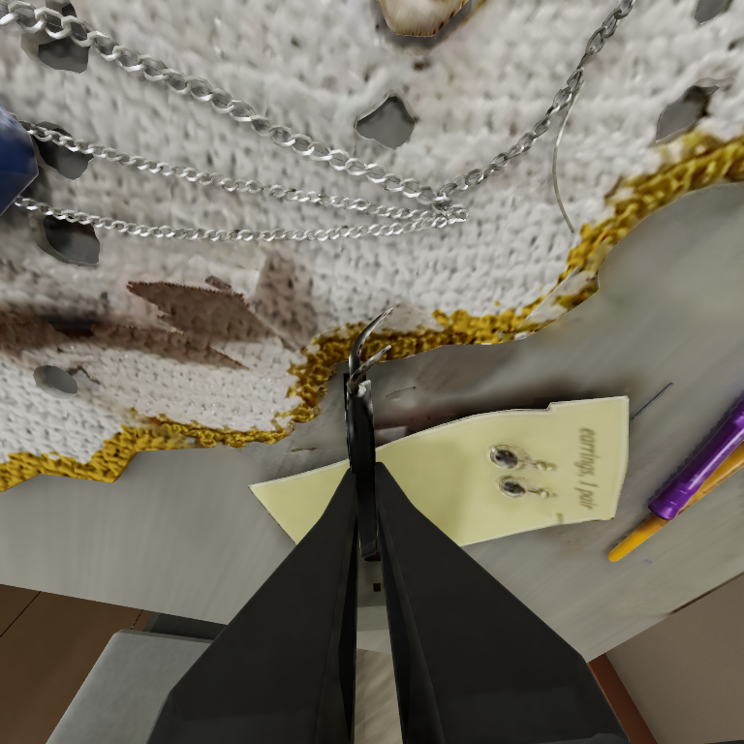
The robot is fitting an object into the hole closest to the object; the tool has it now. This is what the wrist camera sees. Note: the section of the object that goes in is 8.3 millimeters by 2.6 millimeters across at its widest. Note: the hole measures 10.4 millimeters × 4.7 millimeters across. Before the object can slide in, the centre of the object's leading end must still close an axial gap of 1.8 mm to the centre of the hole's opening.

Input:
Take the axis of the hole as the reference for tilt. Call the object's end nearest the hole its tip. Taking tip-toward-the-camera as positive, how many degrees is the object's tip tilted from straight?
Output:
-7 degrees

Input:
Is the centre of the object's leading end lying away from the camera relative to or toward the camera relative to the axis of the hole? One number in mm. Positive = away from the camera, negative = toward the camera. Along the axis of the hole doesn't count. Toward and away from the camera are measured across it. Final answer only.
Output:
-1.0

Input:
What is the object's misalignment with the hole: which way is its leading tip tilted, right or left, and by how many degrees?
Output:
Right, 3 degrees

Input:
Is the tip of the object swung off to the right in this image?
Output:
Yes.

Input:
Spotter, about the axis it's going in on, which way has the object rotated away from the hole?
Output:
Counterclockwise

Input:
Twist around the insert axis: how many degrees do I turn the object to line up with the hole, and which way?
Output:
10°, clockwise

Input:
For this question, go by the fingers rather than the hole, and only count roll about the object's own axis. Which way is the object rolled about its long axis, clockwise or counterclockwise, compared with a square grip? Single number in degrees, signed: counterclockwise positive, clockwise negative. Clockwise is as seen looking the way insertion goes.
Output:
+11
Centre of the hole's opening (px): (374, 556)
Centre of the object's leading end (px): (369, 555)
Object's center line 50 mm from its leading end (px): (365, 496)
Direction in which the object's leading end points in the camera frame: [0.02, 0.83, 0.55]
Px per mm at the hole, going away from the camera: 2.1
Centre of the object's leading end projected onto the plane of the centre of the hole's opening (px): (369, 557)
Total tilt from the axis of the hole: 8°
